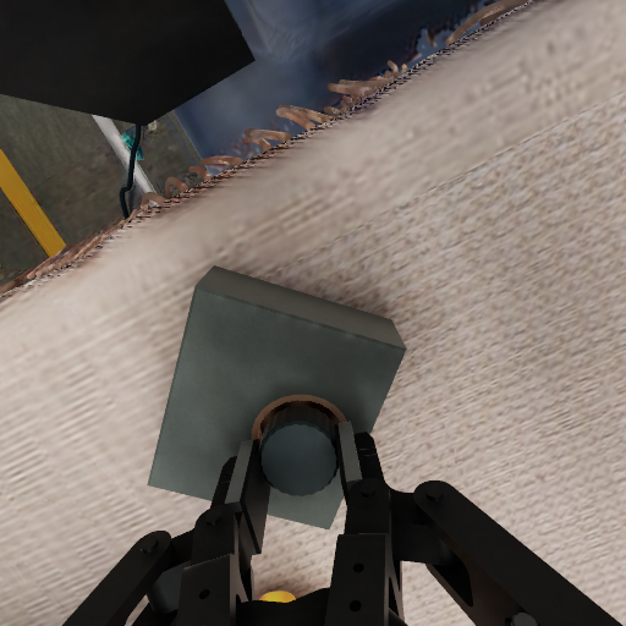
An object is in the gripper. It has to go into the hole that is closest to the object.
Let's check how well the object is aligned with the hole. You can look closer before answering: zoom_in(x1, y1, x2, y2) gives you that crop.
zoom_in(250, 360, 410, 520)
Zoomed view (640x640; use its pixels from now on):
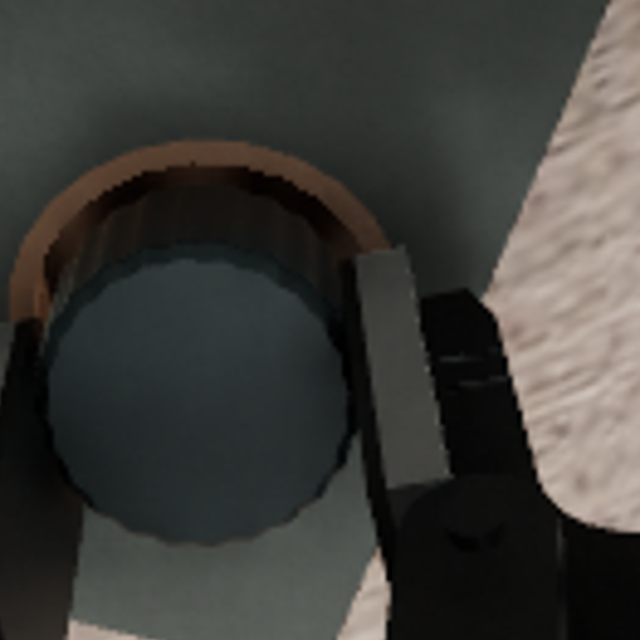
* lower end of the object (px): (204, 331)
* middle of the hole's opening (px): (206, 314)
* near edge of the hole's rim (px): (211, 163)
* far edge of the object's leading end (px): (199, 476)
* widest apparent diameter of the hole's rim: 345 px
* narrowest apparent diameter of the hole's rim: 292 px
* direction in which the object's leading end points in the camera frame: [0.02, -0.15, 0.99]
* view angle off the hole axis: 35°
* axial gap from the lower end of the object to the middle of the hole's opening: 3 mm
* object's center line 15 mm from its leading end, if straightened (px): (201, 429)
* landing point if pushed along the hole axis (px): (205, 312)

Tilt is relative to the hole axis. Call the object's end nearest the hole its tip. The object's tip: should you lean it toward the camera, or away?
toward

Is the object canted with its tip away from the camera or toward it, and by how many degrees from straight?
Tip away from the camera, 11°
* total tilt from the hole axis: 11°
